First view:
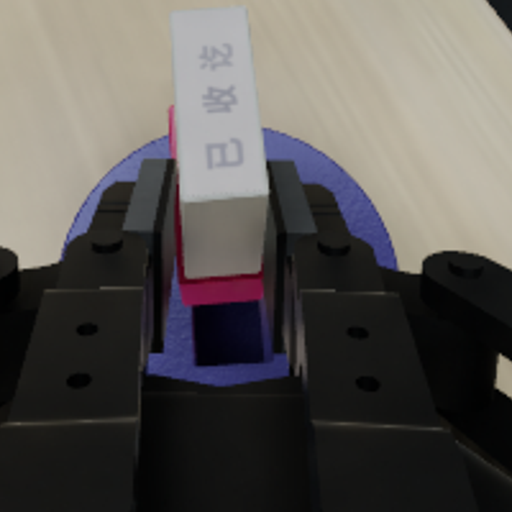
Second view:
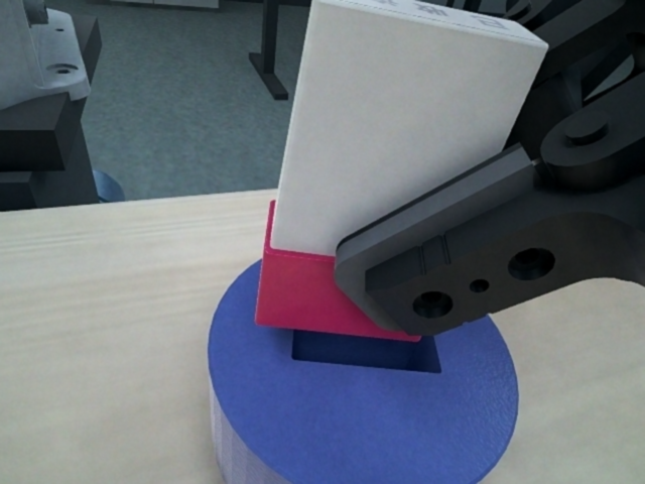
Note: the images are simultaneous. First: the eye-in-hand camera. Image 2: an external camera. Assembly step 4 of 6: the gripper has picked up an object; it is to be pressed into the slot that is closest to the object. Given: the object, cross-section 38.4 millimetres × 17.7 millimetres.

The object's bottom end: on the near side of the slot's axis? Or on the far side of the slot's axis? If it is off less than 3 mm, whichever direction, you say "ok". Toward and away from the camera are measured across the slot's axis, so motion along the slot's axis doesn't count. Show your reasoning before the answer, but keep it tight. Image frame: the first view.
The first view: bottom at (215,218), slot at (228,278)
The second view: bottom at (337,304), slot at (365,337)
Let g be the gap along the axis, d the offset away from the first view's camera, and s the offset to the right in the first view
s ≈ -3.3 mm
In the first view it looks 13.2 mm out along the axis: 0.25 g + 0.97 d + 0.03 s = 13.2
In the second view it looks 4.9 mm out along the axis: 0.63 g - 0.19 d + 0.75 s = 4.9
Solving: g = 14.7 mm, d = 9.9 mm
Final answer: far side

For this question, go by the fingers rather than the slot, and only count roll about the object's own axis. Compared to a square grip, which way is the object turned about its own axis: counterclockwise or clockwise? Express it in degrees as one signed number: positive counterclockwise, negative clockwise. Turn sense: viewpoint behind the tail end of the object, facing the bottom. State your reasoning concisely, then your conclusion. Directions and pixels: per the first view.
Across its bottom, its midline runs from (177,221) to (253,215)
Square in the fingers, that would run from (177,217) to (253,218)
So it's rolled about 5° counterclockwise
Final answer: 5

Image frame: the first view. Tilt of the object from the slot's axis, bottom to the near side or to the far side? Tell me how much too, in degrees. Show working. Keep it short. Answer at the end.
Bottom at (215,218)
50 mm back along its center line: (215,134)
If it were straight, that would be at (214,124)
The difference has a component of 9.6 px to the near side
At about 5.22 px/mm, that's 9.6 / 5.22 = 1.8 mm
Its tail end leans asin(1.8 / 50) = 2° that way, so its bottom points to the far side
Final answer: far side, 2°

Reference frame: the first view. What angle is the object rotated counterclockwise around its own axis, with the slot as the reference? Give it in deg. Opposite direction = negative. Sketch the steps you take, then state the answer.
Across its bottom, its midline runs from (177,221) to (253,215)
Matched to the slot, that would run from (177,220) to (253,215)
So it's rolled about 1° counterclockwise
Final answer: 1

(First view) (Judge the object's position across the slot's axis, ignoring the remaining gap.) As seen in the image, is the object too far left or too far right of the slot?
Too far left

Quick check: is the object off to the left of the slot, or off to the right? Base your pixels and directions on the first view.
It's off to the left.
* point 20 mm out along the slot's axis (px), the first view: (229,254)
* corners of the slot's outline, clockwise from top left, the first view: (186,202), (259,198), (274,362), (193,367)
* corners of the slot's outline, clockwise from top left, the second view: (295,303), (429,317), (442,373), (291,359)
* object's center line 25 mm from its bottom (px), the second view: (362,224)
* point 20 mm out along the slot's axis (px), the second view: (382,286)
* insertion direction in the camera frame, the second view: [-0.14, 0.75, 0.64]
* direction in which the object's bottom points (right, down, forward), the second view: [-0.18, 0.75, 0.64]
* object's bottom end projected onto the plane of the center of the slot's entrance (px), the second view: (328,341)
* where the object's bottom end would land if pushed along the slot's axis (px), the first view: (215,237)

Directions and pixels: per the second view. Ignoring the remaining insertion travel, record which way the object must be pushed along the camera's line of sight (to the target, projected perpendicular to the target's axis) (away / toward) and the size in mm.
Away, 5.1 mm
